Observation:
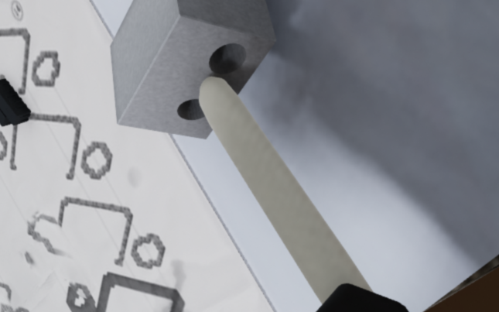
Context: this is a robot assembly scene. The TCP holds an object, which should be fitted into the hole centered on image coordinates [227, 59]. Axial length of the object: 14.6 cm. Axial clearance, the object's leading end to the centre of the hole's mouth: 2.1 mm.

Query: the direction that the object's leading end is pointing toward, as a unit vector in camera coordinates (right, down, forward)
[-0.47, -0.59, 0.65]
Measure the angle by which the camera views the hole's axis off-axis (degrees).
48 degrees
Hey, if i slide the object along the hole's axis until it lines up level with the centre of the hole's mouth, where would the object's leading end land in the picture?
[207, 81]
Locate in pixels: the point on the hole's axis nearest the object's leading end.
[228, 64]
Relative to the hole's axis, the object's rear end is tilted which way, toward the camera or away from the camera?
Toward
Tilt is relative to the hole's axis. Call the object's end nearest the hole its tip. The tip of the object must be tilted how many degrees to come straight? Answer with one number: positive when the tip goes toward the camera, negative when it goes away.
+12°
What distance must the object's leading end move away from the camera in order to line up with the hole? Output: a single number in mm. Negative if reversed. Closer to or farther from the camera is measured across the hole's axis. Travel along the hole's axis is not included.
-7.8
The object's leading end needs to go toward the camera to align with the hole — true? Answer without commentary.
Yes
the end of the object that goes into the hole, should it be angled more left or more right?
right
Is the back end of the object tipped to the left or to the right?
right
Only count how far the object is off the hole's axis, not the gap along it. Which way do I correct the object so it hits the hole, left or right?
right
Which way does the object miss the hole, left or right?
left
